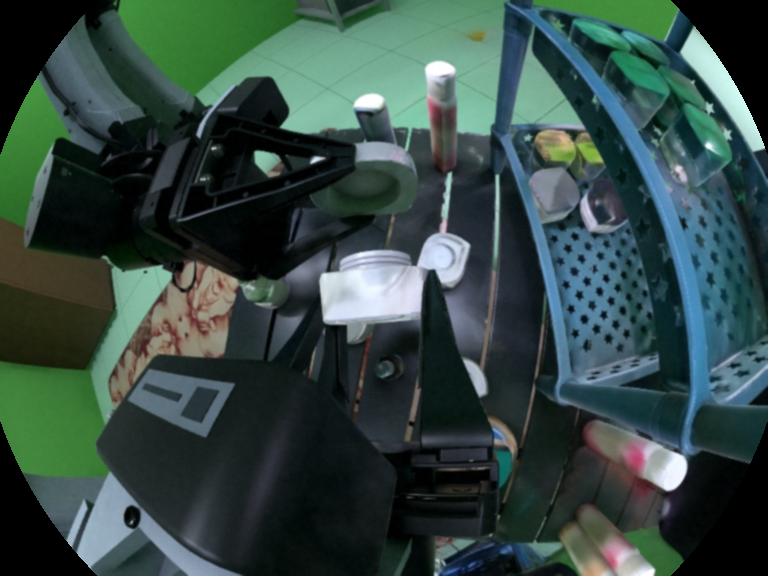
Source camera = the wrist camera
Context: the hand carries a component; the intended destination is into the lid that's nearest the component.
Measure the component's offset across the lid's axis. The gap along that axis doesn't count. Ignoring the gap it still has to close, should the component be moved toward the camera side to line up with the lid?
Yes
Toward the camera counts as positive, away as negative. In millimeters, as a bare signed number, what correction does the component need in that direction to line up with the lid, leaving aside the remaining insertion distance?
14.1
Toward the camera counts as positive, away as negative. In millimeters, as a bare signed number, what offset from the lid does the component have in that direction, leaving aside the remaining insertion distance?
-14.1
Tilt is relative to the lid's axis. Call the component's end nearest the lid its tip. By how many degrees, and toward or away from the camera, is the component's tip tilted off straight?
5 degrees, toward the camera.
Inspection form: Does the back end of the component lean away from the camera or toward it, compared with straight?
The back end leans 5° away from the camera.
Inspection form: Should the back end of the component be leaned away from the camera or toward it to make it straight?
The back end should be leaned 5° toward the camera.
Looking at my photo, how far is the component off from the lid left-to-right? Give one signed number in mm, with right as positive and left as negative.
+2.6 mm
